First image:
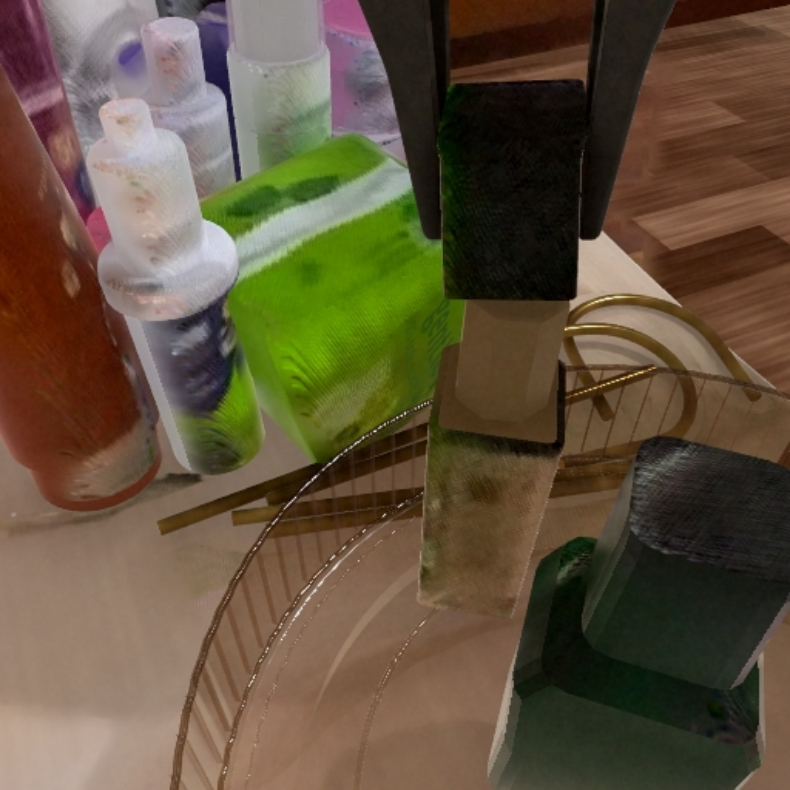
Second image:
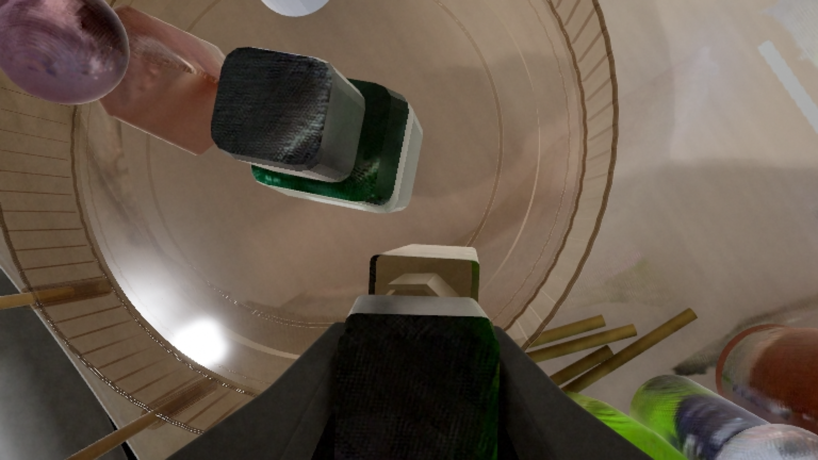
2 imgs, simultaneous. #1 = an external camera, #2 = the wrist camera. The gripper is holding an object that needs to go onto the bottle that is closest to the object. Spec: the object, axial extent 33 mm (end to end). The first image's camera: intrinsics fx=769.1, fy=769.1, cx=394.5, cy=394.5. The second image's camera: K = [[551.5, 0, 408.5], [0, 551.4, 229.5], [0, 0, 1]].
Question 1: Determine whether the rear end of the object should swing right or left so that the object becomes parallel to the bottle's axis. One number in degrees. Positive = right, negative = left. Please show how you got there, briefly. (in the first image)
Leading end at (511, 256)
30 mm back along its center line: (512, 126)
If it were straight, that would be at (532, 126)
The difference has a component of 19.6 px left
At about 5.22 px/mm, that's 19.6 / 5.22 = 3.8 mm
Its rear end leans asin(3.8 / 30) = 7° that way, so its leading end points right
So: 7
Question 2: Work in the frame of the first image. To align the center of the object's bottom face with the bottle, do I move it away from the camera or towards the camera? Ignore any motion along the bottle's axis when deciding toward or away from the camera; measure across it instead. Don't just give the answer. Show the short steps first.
The first image: leading end at (511, 256), bottle at (518, 289)
The second image: leading end at (414, 364), bottle at (408, 331)
Let g be the gap along the axis, d the offset away from the first image's camera, and s the offset to the right in the first image
s ≈ -2.5 mm
In the first image it looks 6.9 mm out along the axis: 0.81 g + 0.58 d + 0.01 s = 6.9
In the second image it looks 5.3 mm out along the axis: 0.22 g + 0.85 d + 0.47 s = 5.3
Solving: g = 3.8 mm, d = 6.6 mm
So: towards
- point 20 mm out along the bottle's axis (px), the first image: (532, 208)
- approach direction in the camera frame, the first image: [-0.03, 0.71, 0.70]
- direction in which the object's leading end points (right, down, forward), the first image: [0.10, 0.71, 0.70]
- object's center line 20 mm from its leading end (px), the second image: (415, 390)
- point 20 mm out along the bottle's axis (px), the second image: (395, 350)
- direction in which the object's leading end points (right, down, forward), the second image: [0.00, 0.01, 1.00]
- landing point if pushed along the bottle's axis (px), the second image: (416, 361)
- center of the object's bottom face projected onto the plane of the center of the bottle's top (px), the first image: (509, 270)
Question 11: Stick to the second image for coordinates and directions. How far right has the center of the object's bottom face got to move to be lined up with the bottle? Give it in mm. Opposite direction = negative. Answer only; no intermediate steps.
-1.9
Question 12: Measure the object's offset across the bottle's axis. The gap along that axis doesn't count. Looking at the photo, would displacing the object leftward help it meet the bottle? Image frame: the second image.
Yes
